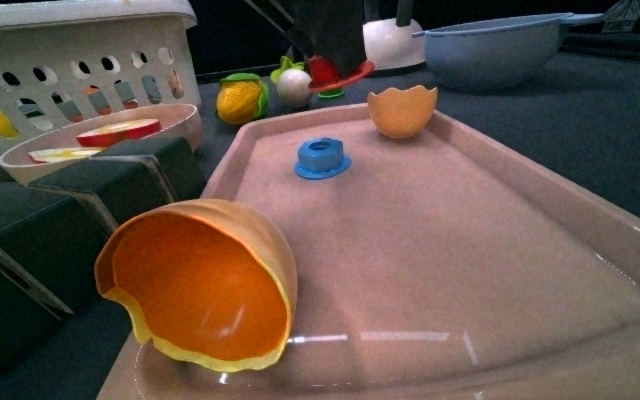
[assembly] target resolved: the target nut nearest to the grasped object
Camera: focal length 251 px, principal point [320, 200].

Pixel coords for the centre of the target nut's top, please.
[319, 145]
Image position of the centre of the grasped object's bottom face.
[340, 78]
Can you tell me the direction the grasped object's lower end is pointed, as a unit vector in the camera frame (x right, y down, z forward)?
[0.31, 0.76, 0.57]
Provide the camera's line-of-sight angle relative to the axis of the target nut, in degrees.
68°
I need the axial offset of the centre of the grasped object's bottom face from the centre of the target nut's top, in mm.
32 mm
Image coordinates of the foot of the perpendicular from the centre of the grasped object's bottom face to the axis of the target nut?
[311, 84]
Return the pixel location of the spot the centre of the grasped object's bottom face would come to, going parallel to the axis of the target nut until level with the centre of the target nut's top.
[345, 139]
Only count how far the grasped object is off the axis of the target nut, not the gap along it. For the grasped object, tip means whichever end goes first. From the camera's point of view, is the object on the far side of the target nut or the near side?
The far side
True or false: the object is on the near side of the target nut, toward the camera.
False
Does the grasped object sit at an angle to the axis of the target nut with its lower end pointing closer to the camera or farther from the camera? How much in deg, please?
farther, 3°
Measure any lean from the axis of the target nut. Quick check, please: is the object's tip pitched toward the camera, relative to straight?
No
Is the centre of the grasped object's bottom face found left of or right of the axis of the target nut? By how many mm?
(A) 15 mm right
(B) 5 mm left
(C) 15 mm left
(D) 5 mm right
A
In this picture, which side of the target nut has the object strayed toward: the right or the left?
It has strayed toward the right.
